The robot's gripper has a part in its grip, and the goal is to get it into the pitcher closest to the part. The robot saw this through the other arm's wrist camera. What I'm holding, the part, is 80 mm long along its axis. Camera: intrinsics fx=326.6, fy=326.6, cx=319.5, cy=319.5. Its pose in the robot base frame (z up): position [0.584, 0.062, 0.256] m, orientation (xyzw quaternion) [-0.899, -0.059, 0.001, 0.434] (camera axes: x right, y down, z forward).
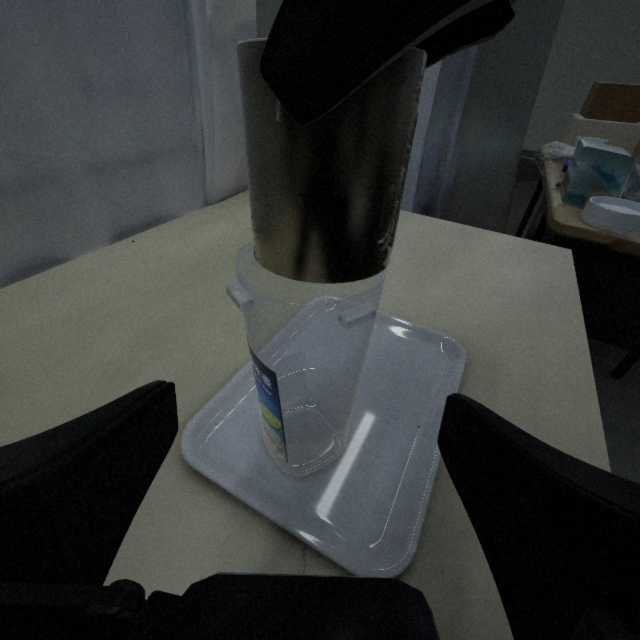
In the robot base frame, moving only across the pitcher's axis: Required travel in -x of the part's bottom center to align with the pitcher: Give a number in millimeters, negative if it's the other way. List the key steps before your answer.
Move right ≈ -6.2 mm, along [1.00, 0.09, 0.00]
Move away from the camera ≈ 2.4 mm, along [-0.09, 1.00, 0.00]
x: -6.2 × 1.0 + 2.4 × -0.09 = -6.4 mm
So: 6.4
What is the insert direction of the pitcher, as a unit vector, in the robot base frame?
[0.00, 0.00, -1.00]
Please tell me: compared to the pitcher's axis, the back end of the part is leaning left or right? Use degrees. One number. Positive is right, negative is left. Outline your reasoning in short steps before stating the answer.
Bottom at (322, 251)
50 mm back along its center line: (327, 142)
If it were straight, that would be at (328, 143)
The difference has a component of 1.3 px left
At about 2.36 px/mm, that's 1.3 / 2.36 = 0.6 mm
Its back end leans asin(0.6 / 50) = 1° that way, so its bottom points right
So: -1
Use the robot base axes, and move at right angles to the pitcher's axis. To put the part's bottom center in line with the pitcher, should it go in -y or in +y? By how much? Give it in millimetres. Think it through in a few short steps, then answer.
Move right ≈ -6.2 mm, along [1.00, 0.09, 0.00]
Move away from the camera ≈ 2.4 mm, along [-0.09, 1.00, 0.00]
y: -6.2 × 0.09 + 2.4 × 1.0 = 1.8 mm
So: +y, 1.8 mm
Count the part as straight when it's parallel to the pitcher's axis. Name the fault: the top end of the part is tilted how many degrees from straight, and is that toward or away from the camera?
4 degrees away from the camera
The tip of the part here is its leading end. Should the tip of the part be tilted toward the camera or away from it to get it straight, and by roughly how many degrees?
Away from the camera, 4°
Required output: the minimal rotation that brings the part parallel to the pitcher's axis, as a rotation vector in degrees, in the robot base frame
[4, 1, 0]
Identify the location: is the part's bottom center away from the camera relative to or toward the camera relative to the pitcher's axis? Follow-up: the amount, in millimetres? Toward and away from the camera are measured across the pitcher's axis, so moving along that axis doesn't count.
toward, 2.4 mm
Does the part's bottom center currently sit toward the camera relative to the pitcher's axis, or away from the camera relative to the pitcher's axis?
toward
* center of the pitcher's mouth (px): (310, 260)
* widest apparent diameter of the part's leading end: 137 px
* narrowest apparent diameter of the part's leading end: 55 px
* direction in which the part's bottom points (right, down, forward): [-0.04, 0.82, 0.57]
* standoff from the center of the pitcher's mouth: 6.4 mm
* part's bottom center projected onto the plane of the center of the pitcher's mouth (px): (321, 262)
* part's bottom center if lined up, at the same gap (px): (310, 249)
